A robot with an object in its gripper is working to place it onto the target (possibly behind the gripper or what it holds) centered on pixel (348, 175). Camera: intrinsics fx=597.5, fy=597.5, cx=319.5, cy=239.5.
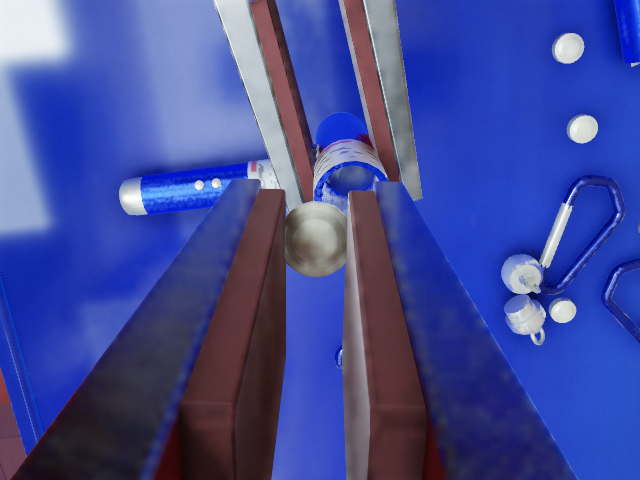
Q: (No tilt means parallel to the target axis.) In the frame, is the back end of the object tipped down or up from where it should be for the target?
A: up
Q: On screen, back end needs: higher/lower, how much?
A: Lower, 14°
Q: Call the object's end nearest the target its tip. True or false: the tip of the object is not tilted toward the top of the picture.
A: True
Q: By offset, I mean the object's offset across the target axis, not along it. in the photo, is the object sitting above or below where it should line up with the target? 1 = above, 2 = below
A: 1
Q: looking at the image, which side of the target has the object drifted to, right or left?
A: left
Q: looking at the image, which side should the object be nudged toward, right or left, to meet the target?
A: right
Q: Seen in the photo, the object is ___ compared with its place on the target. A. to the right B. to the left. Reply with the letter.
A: B
